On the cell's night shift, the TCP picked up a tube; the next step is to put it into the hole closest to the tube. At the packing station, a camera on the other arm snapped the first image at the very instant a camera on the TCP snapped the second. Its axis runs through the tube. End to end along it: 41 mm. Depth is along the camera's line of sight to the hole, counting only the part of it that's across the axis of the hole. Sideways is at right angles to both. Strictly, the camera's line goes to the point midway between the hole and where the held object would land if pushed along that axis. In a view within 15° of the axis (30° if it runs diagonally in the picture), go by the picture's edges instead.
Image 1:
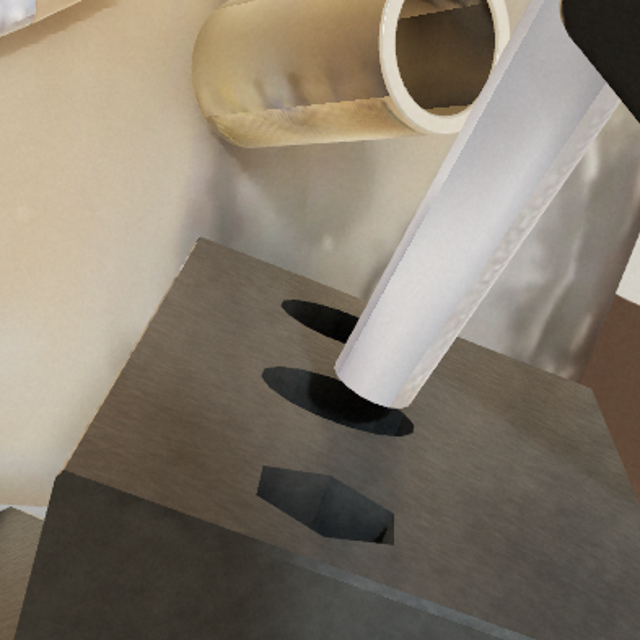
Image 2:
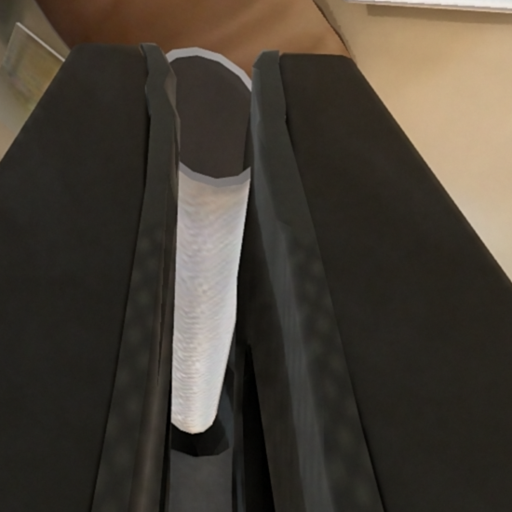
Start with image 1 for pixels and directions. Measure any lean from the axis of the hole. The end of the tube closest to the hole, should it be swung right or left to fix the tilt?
It should be swung right.
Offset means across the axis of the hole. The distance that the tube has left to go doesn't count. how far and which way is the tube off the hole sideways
1.9 mm right
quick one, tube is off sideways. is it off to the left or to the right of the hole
to the right
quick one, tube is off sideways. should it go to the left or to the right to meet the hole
to the left
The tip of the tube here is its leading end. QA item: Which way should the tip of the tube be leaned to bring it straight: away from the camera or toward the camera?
The tip should be leaned 17° toward the camera.
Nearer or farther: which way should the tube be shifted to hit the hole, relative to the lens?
Farther
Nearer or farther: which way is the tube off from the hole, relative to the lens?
Nearer
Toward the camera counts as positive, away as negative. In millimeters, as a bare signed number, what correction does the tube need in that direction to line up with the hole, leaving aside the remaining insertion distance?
-0.9
